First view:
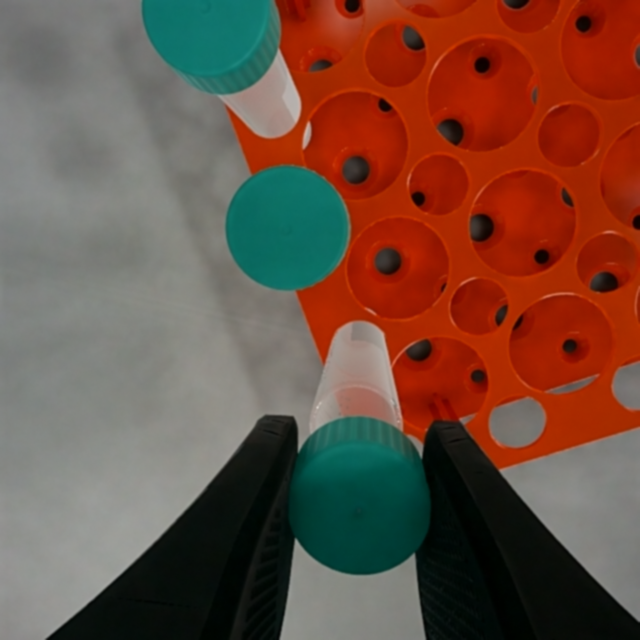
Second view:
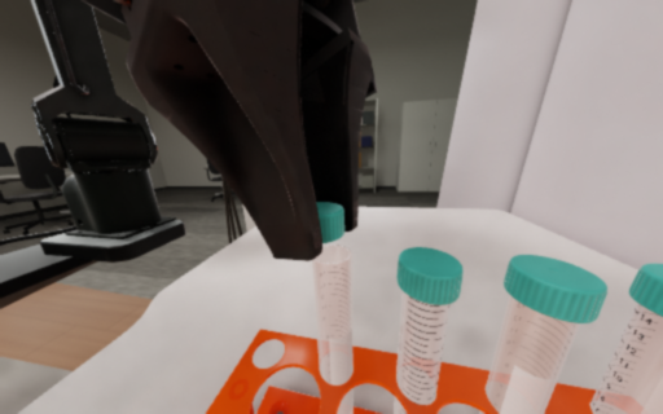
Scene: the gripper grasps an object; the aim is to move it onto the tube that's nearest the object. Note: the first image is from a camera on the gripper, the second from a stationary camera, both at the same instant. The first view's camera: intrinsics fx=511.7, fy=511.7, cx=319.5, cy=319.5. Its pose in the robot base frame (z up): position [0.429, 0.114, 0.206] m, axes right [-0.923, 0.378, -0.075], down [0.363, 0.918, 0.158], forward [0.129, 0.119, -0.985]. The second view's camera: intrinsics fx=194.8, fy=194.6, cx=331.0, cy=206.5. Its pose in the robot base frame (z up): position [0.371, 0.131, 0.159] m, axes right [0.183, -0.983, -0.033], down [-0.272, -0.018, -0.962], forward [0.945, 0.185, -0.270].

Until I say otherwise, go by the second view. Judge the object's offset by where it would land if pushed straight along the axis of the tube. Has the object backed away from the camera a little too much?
Yes

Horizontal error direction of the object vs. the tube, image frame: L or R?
L

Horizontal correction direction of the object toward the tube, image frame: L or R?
R
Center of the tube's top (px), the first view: (355, 426)
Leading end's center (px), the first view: (358, 477)
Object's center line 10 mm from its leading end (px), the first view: (358, 509)
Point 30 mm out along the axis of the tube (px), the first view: (354, 516)
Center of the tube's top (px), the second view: (331, 253)
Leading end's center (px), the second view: (318, 232)
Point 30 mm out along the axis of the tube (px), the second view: (329, 180)
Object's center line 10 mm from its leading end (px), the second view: (317, 209)
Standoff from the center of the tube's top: 8.4 mm
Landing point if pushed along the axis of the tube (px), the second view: (319, 250)
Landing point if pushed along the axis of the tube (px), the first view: (358, 456)
